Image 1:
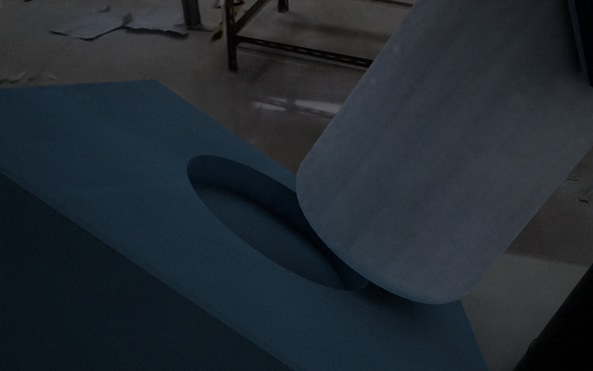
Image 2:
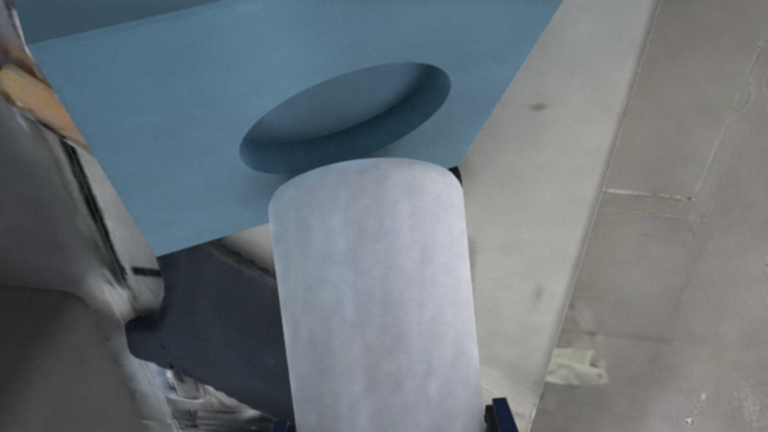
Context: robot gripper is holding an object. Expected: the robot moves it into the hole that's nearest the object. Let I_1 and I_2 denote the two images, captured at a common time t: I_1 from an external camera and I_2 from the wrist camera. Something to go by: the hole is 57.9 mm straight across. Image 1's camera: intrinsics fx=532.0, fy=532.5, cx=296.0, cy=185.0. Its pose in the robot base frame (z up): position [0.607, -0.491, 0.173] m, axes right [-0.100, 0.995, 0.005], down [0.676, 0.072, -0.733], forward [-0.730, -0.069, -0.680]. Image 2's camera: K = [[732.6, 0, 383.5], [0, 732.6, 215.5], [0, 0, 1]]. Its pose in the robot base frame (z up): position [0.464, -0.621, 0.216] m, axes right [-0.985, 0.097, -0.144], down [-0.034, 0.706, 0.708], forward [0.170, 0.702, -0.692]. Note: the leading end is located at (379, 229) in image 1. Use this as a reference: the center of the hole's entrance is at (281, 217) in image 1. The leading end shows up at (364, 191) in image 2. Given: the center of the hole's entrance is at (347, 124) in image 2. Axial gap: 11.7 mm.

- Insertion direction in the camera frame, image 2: [-0.34, -0.91, 0.24]
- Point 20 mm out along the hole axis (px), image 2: (373, 192)

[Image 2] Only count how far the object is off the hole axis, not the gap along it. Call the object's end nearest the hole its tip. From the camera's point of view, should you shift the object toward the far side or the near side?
The near side

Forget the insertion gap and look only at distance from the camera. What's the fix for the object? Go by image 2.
Move it toward the camera.
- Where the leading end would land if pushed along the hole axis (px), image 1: (354, 261)
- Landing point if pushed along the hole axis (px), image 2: (351, 155)

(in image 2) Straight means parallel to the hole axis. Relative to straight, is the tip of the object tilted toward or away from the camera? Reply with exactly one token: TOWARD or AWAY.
AWAY
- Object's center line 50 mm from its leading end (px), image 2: (384, 364)

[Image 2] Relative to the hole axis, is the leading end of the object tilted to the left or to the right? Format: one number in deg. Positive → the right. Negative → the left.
13
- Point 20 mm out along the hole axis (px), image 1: (322, 157)
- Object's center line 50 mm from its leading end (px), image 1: (497, 76)
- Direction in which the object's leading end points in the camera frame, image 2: [-0.11, -0.94, 0.32]

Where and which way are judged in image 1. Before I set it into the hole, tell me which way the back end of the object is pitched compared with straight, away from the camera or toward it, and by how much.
Toward the camera by 14°

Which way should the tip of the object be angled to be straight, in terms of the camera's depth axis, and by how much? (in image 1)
Toward the camera, 14°
